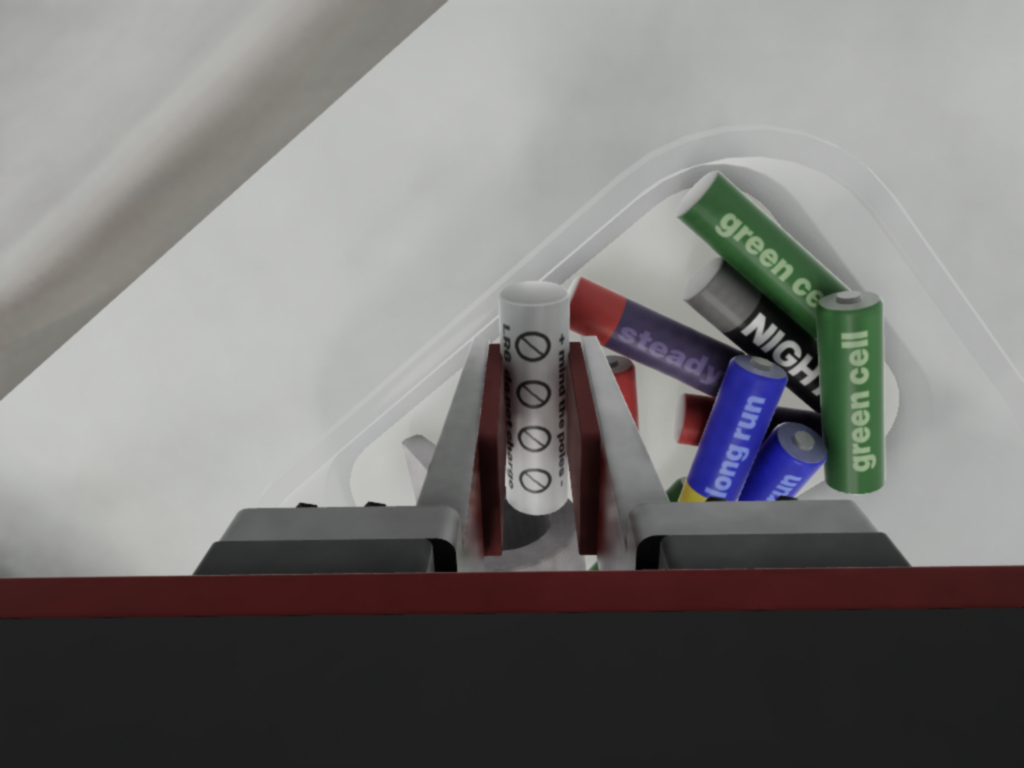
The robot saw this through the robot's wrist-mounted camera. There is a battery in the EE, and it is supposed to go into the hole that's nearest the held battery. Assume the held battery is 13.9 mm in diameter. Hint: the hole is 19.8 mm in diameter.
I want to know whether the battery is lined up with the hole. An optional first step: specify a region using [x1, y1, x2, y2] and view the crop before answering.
[420, 250, 750, 580]
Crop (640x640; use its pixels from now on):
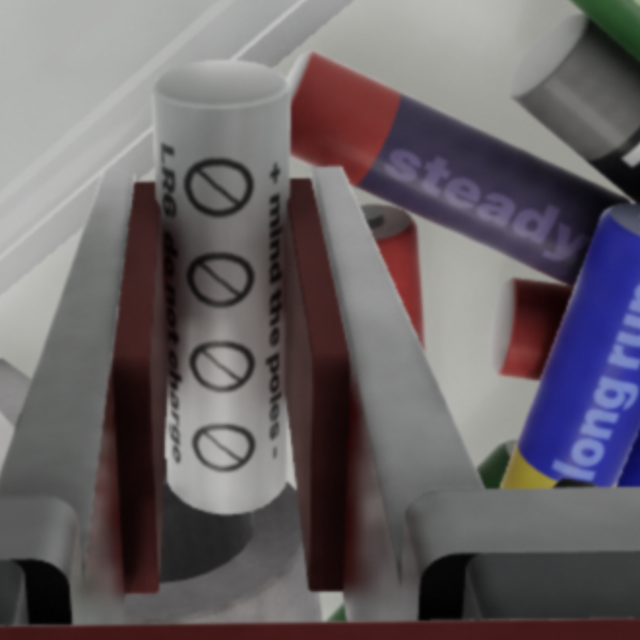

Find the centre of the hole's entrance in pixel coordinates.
[172, 529]

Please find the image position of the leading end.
[227, 491]

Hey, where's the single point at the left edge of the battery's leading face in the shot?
[173, 495]

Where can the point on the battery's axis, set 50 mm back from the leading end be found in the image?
[220, 81]

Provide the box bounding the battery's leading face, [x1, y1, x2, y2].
[173, 460, 282, 524]

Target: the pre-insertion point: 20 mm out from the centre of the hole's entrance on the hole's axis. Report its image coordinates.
[145, 383]

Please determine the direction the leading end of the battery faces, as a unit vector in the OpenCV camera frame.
[0.03, 0.90, 0.44]

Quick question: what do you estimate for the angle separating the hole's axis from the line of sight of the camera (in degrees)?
55 degrees

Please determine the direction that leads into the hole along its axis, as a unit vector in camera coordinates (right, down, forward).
[0.15, 0.90, 0.40]

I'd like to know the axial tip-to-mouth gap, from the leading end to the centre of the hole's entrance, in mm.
5 mm

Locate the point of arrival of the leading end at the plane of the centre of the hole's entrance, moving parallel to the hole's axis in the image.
[232, 523]

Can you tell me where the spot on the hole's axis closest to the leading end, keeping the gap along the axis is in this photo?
[166, 497]

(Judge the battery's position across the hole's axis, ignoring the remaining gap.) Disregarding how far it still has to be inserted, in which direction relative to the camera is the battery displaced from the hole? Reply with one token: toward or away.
toward

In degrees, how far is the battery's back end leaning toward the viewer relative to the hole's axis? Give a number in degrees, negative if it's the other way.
3

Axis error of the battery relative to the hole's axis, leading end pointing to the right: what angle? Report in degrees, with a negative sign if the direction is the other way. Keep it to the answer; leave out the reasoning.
-7

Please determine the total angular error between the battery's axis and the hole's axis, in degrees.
7 degrees
